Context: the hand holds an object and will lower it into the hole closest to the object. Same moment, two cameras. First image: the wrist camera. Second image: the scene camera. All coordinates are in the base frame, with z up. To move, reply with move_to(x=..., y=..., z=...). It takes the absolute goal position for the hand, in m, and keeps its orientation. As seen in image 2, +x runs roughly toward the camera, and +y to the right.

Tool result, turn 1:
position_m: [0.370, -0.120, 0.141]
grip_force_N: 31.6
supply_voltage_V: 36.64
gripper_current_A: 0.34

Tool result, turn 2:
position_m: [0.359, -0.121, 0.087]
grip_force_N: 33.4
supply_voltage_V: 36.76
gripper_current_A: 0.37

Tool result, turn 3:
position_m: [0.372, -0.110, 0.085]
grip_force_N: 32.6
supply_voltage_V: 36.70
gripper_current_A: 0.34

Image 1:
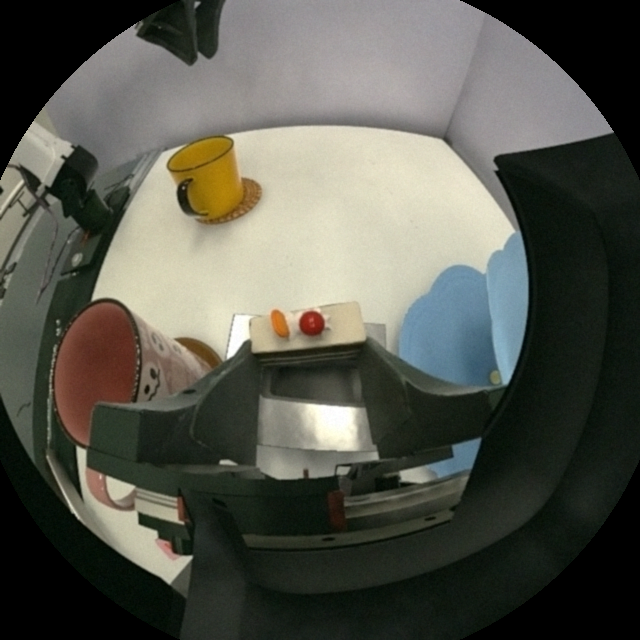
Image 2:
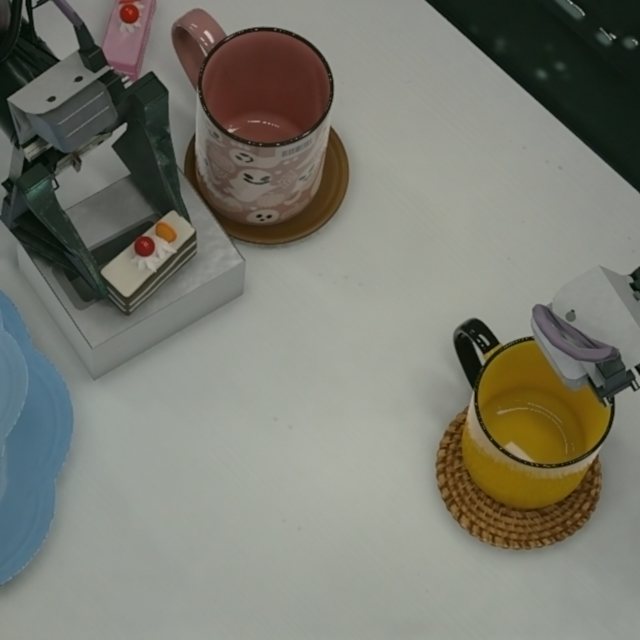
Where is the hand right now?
[0.372, -0.110, 0.085]
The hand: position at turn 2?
[0.359, -0.121, 0.087]
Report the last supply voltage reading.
36.70 V
